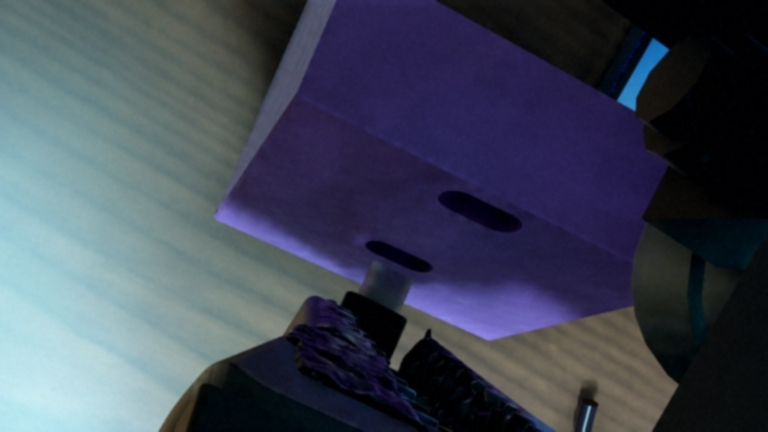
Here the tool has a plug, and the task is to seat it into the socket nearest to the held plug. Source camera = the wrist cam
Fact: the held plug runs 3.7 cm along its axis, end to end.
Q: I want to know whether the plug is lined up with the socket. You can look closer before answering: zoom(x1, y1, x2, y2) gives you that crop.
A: zoom(320, 190, 480, 350)
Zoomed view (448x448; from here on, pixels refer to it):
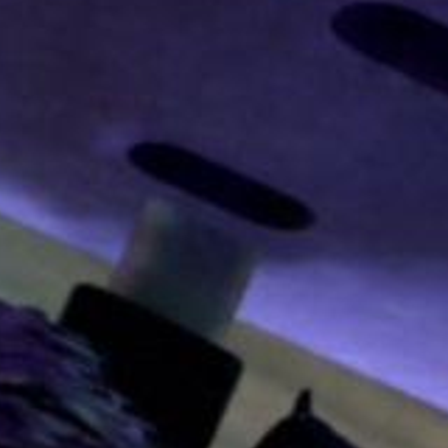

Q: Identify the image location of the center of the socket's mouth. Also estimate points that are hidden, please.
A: x=221, y=187

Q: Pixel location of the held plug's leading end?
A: x=205, y=227

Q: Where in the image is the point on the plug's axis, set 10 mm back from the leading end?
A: x=139, y=371

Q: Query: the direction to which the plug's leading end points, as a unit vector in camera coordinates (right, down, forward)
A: [0.41, -0.88, 0.24]

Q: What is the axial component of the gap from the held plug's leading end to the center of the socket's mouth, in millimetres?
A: 4

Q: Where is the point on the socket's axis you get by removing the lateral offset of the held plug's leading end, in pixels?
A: x=204, y=238

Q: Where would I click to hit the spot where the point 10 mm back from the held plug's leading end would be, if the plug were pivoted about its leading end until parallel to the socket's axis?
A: x=155, y=374

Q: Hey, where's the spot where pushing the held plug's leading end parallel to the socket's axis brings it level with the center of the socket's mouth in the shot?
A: x=223, y=174

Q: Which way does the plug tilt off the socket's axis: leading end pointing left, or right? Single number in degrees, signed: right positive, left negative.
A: 6

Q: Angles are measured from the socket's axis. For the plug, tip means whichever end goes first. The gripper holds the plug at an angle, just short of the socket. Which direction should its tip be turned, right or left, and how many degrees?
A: Left, 6 degrees

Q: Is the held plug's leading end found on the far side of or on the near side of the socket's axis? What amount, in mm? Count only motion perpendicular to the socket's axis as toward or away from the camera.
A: 2 mm to the near side

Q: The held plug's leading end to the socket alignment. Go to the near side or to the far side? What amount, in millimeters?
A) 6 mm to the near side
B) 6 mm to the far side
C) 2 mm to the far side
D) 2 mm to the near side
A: C

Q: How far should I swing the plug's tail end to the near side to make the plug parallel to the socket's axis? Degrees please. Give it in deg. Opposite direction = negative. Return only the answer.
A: 8

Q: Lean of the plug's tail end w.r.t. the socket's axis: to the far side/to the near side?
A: far side
